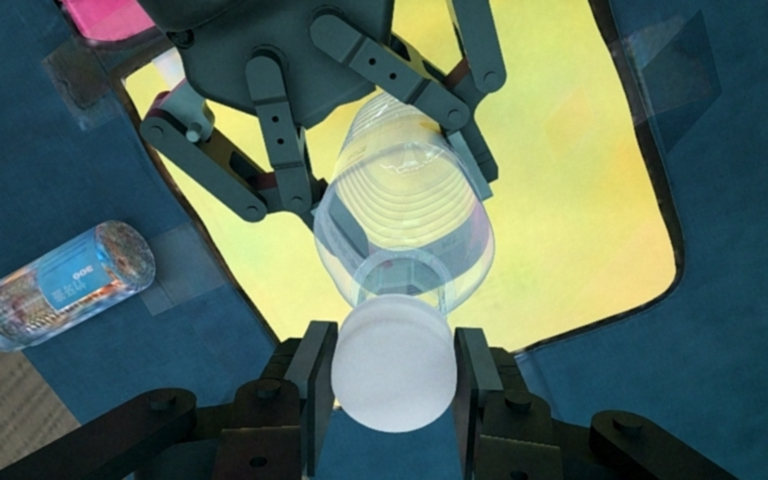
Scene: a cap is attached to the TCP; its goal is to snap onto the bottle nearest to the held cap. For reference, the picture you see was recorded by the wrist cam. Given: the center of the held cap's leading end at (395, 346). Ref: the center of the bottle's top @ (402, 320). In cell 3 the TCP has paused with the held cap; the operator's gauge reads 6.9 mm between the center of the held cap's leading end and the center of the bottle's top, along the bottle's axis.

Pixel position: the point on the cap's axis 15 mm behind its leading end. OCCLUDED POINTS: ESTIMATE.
(393, 376)
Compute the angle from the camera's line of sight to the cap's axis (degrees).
29 degrees
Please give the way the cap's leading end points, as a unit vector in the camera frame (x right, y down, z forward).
[0.04, -0.33, 0.94]
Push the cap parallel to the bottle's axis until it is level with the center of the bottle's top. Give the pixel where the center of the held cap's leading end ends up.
(396, 333)
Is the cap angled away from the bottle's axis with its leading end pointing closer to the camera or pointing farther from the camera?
Farther
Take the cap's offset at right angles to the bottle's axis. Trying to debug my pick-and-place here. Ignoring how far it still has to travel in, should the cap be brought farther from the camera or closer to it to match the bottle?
Closer
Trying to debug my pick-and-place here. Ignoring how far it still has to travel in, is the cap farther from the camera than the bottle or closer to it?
Farther
